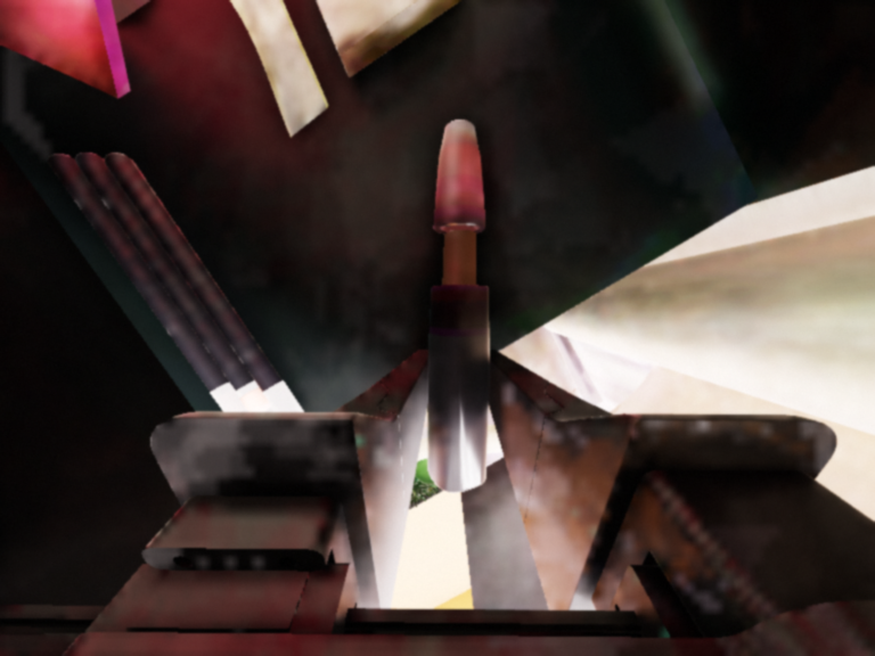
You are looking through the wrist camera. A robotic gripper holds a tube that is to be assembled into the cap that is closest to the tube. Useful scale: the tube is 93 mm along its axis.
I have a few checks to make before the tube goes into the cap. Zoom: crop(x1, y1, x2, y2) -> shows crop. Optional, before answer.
crop(390, 190, 550, 350)
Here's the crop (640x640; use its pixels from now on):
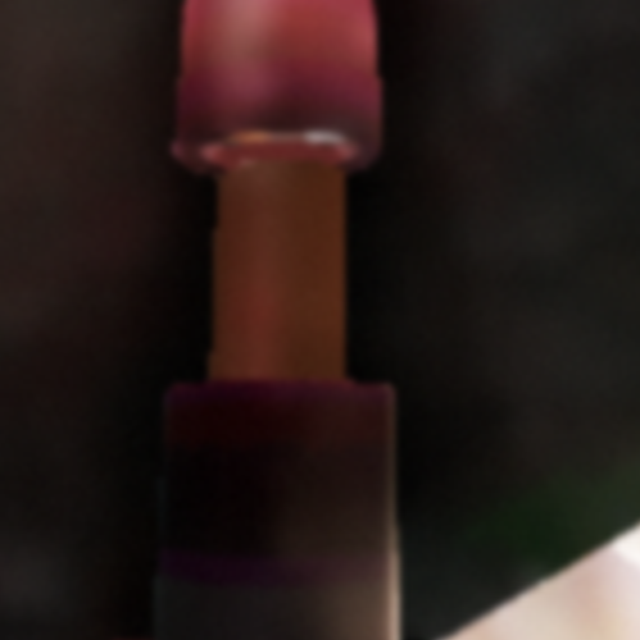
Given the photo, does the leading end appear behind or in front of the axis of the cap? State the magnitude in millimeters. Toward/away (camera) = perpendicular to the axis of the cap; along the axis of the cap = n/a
In front, 1.7 mm
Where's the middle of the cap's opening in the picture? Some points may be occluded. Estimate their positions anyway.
(278, 158)
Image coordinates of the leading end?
(281, 173)
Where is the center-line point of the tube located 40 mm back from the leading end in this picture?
(275, 611)
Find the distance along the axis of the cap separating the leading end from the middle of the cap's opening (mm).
1.8 mm
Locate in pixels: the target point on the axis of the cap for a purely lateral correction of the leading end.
(277, 178)
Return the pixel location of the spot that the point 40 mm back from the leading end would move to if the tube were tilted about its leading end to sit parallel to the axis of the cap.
(277, 610)
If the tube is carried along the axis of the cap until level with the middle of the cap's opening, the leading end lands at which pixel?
(281, 153)
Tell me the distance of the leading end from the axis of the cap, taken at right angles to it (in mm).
1.7 mm
